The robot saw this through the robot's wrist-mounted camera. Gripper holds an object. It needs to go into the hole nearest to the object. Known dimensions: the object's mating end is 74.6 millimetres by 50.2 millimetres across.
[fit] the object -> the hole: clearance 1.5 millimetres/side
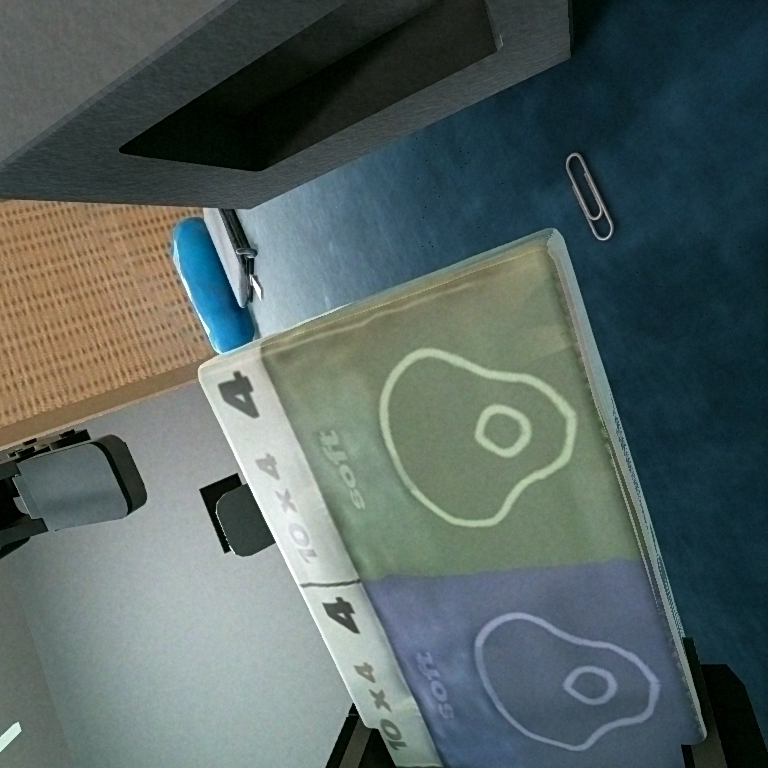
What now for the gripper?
Swing the object's rear end 3° to the left and 2° toward the viewer, pivoting on its leading end. Shift the object 12.0 mm away from the viewer. Then push it straight in.
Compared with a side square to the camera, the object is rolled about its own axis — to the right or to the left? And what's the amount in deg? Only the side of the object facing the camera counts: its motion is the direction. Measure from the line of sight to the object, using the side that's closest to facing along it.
Left, 22°
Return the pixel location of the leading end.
[382, 290]
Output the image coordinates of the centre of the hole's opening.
[320, 96]
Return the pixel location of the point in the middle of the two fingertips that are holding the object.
[533, 668]
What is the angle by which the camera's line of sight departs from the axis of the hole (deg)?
70°
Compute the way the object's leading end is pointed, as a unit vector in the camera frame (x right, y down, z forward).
[-0.36, -0.91, -0.21]
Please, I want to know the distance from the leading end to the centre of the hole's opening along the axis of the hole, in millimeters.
45.2 mm
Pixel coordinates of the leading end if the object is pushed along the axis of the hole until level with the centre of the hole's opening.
[312, 73]
